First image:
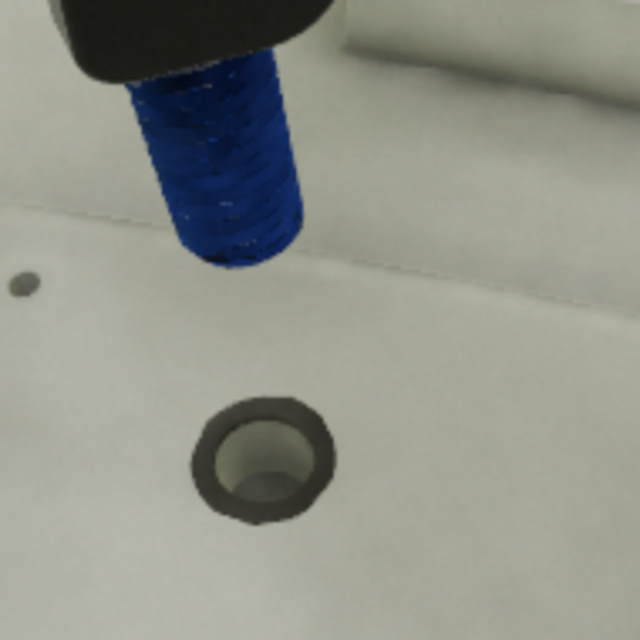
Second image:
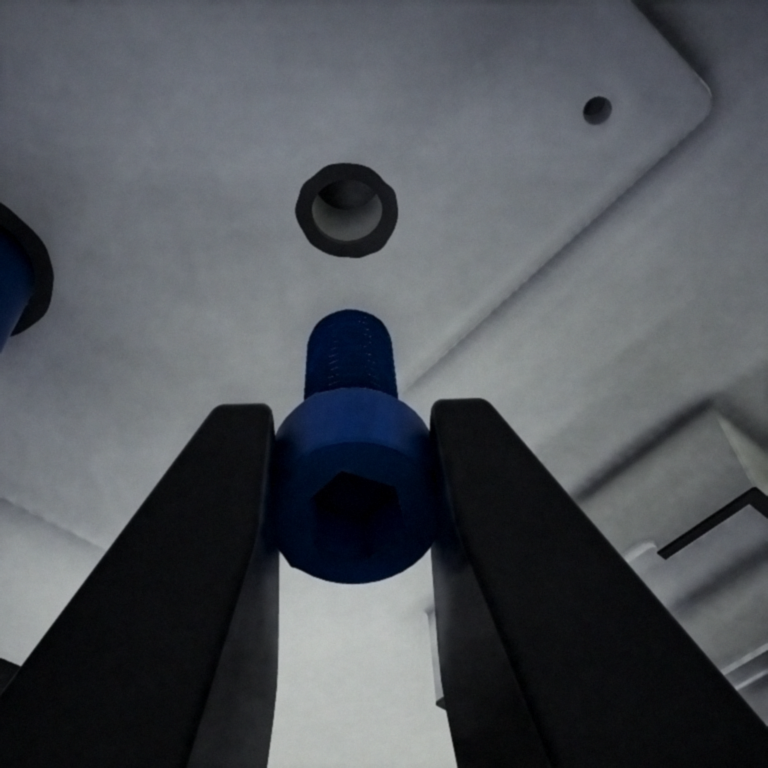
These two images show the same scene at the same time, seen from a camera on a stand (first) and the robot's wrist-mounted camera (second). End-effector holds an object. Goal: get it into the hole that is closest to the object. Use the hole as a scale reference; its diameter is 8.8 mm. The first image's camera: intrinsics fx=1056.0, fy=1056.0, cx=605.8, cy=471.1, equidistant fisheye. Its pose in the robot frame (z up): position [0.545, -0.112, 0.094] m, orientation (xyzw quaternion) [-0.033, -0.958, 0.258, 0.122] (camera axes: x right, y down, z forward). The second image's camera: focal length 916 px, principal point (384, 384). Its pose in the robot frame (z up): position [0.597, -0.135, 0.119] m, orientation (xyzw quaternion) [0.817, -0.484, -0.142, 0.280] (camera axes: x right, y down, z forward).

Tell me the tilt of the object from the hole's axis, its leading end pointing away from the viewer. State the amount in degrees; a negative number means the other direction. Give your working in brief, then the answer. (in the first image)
If it were straight, the object would be seen about 44° from end-on
It's seen about 42° from end-on
Its tail end leans 44 - 42 = 2° toward the viewer, so its leading end points away from the viewer
So: 2
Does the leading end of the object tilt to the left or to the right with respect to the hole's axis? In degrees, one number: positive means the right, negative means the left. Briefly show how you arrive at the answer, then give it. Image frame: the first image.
Leading end at (240, 219)
10 mm back along its center line: (210, 107)
If it were straight, that would be at (233, 99)
The difference has a component of 23.5 px to the left
At about 17.45 px/mm, that's 23.5 / 17.45 = 1.3 mm
Its tail end leans asin(1.3 / 10) = 7° that way, so its leading end points to the right
So: 7
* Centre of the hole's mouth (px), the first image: (263, 457)
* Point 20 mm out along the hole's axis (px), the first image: (249, 311)
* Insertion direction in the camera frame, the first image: [-0.22, 0.50, 0.84]
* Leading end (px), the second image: (349, 344)
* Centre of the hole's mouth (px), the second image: (347, 212)
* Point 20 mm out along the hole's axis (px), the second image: (348, 295)
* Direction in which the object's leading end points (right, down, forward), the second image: [-0.05, -0.48, 0.88]
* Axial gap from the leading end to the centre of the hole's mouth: 29.5 mm
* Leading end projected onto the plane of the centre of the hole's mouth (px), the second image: (347, 212)
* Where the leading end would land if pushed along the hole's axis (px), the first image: (262, 457)
